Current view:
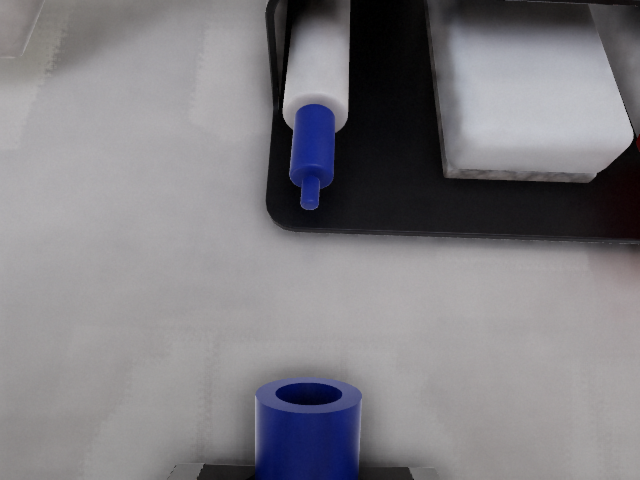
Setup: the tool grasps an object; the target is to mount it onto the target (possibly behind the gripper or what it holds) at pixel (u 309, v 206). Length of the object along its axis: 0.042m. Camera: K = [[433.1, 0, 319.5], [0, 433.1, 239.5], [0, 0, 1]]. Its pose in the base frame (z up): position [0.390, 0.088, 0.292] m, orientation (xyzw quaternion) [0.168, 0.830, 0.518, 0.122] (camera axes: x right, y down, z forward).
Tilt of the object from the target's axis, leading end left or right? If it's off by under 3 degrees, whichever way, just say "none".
none
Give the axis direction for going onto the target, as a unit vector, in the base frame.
[0.00, 0.00, -1.00]
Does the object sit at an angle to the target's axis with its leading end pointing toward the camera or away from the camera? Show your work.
If it were straight, the object would be seen about 84° from end-on
It's seen about 108° from end-on
Its rear end leans 108 - 84 = 24° away from the camera, so its leading end points toward the camera
So: Toward
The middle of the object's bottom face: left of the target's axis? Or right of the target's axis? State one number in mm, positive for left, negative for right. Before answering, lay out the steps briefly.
Leading end at [308, 393], target at [309, 206]
Gap along the axis ≈ 43.1 mm
Pushed straight on, it lands at [316, 188]
Its miss has a component of 6.4 px right
Scale that way ≈ 4.34 px/mm
Offset = 6.4 / 4.34 = 1.5 mm
So: -1.5
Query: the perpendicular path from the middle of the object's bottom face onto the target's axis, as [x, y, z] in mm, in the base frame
[5.0, 6.8, 0.0]
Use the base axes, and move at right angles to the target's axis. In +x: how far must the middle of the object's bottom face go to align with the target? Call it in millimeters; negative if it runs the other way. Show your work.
Move right ≈ -1.5 mm, along [-0.90, 0.44, 0.00]
Move away from the camera ≈ 8.3 mm, along [0.44, 0.90, 0.00]
x: -1.5 × -0.9 + 8.3 × 0.44 = 5.0 mm
So: 5.0
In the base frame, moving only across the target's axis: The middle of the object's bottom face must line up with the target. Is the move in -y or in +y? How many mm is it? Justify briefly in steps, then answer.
Move right ≈ -1.5 mm, along [-0.90, 0.44, 0.00]
Move away from the camera ≈ 8.3 mm, along [0.44, 0.90, 0.00]
y: -1.5 × 0.44 + 8.3 × 0.9 = 6.8 mm
So: 6.8 mm +y
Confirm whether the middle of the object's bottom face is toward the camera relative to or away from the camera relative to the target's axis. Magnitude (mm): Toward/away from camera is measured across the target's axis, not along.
8.3 mm toward
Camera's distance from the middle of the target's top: 10.4 cm
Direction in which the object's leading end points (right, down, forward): [0.02, -1.00, 0.02]
